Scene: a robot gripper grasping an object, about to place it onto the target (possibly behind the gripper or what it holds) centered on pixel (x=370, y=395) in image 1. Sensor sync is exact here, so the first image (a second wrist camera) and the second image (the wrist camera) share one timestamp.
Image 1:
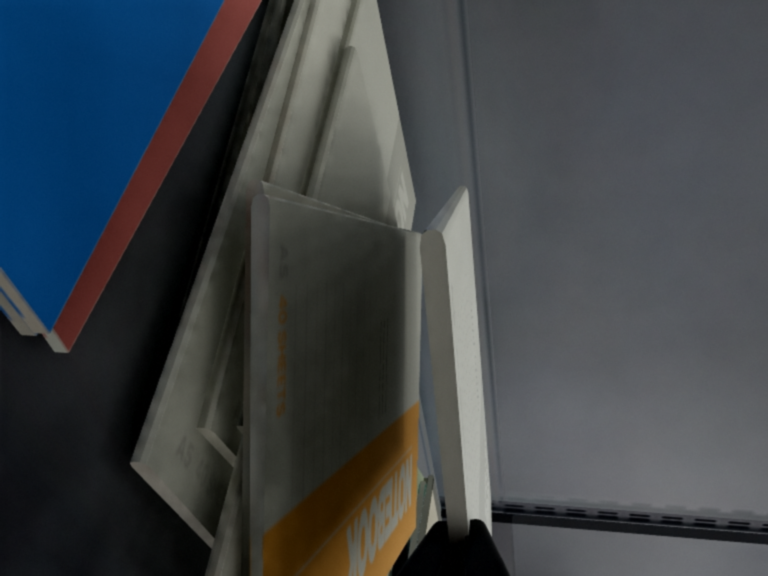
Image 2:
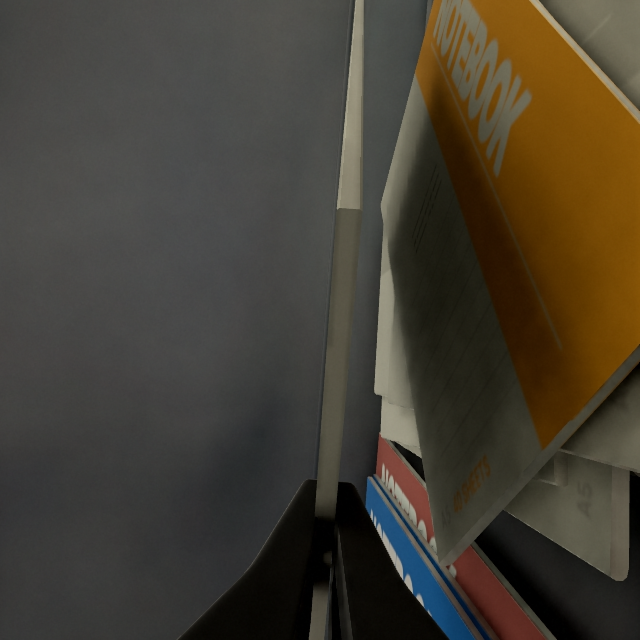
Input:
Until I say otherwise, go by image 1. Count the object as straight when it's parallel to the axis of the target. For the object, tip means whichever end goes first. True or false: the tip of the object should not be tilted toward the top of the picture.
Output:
False
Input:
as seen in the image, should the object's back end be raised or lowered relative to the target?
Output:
it should be lowered.
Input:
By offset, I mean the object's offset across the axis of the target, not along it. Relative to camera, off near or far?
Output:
Near
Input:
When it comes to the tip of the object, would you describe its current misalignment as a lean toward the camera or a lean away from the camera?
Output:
Toward
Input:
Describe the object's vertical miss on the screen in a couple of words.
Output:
Too far down
